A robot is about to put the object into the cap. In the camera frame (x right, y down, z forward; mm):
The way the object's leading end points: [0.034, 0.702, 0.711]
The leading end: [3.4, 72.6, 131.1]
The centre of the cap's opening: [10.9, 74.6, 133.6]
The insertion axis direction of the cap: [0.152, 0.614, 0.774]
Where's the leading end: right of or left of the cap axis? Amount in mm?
Left, 7.0 mm
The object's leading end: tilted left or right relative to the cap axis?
Left
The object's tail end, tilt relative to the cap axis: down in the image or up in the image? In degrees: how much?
Up, 6°
